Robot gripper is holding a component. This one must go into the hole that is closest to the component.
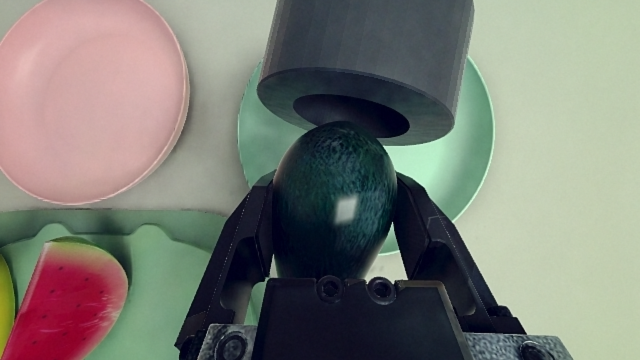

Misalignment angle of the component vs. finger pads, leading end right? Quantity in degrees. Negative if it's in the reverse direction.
11

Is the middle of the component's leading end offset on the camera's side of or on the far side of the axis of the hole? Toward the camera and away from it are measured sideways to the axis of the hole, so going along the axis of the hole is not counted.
Camera's side

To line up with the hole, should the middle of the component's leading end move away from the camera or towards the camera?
Away

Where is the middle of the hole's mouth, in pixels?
[349, 120]

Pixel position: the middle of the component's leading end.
[348, 122]

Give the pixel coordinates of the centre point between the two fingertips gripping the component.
[332, 178]

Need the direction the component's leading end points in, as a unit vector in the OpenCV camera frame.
[0.21, -0.98, 0.05]

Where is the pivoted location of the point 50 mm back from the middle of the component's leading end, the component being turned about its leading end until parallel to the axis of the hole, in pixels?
[326, 224]

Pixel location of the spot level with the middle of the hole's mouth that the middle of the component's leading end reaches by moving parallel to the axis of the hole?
[349, 116]
